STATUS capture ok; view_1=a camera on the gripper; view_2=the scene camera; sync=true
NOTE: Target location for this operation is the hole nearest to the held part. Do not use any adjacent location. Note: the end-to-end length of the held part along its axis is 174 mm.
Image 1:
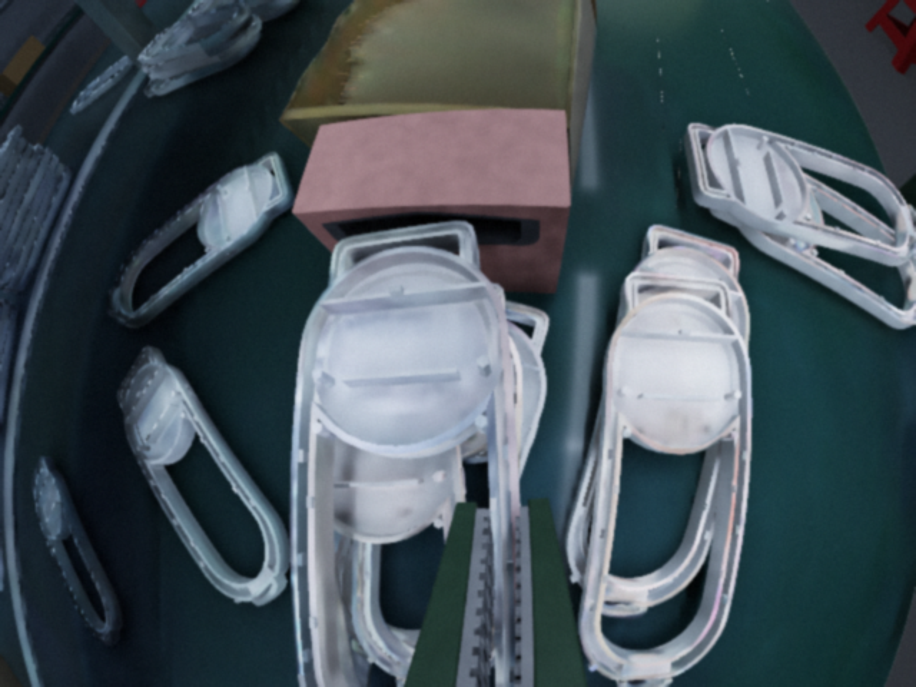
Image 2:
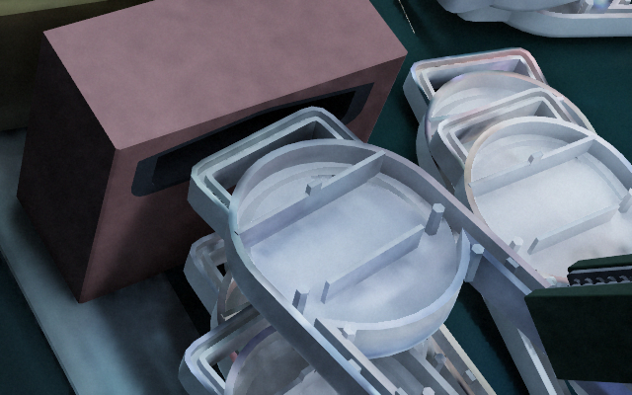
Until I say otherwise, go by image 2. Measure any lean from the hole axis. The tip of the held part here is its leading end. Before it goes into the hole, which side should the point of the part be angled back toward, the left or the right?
It should be angled back toward the right.
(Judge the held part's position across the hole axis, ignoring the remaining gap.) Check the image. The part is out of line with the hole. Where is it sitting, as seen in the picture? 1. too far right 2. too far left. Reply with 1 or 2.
2
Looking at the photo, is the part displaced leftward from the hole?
Yes
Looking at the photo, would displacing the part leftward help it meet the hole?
No
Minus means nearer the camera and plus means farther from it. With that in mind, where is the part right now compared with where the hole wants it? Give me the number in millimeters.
-6.2 mm
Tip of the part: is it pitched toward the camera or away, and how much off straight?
Away, 2.0°
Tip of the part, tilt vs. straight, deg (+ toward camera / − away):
-2.0°
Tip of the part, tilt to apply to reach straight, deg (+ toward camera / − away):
2.0°
